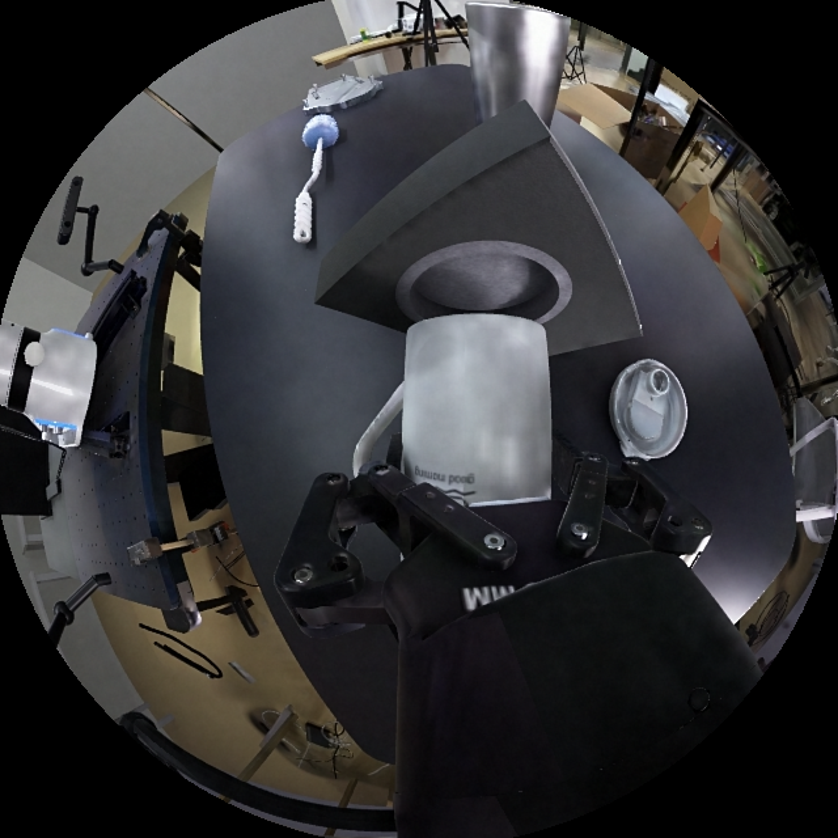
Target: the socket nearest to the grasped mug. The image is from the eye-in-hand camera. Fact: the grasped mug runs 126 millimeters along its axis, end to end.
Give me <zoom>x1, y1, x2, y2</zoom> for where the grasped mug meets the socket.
<zoom>250, 150, 660, 560</zoom>
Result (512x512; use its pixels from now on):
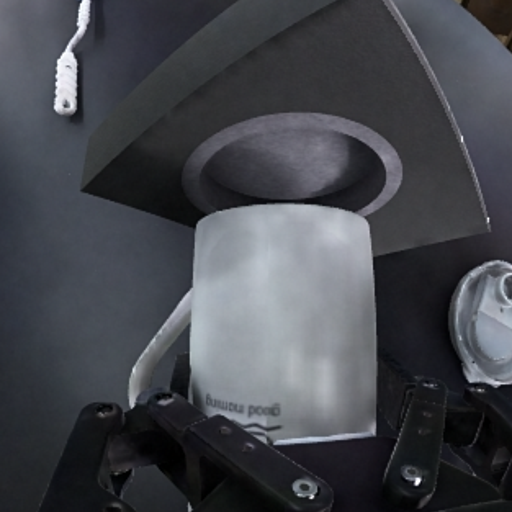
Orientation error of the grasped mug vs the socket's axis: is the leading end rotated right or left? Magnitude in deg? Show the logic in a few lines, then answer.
Leading end at (283, 222)
50 mm back along its center line: (285, 344)
If it were straight, that would be at (289, 344)
The difference has a component of 5.4 px left
At about 2.51 px/mm, that's 5.4 / 2.51 = 2.2 mm
Its rear end leans asin(2.2 / 50) = 3° that way, so its leading end points right
Answer: right, 3°
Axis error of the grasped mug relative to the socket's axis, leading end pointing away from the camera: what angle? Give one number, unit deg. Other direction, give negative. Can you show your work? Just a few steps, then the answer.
If it were straight, the grasped mug would be seen about 65° from end-on
It's seen about 79° from end-on
Its rear end leans 79 - 65 = 14° away from the camera, so its leading end points toward the camera
Answer: -14
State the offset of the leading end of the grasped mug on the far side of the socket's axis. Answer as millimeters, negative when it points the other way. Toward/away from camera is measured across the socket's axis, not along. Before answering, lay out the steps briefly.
Leading end at (283, 222), socket at (294, 186)
Gap along the axis ≈ 9.9 mm
Pushed straight in, it lands at (281, 201)
Its miss has a component of 14.1 px away from the camera
Scale that way ≈ 1.19 px/mm
Offset = 14.1 / 1.19 = 11.8 mm
Answer: 11.8
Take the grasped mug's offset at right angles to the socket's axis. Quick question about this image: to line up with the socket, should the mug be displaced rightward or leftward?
It should be displaced rightward.
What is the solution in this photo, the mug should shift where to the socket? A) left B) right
B
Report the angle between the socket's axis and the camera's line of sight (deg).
59°
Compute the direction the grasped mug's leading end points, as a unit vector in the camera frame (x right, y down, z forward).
[-0.02, -0.99, -0.12]
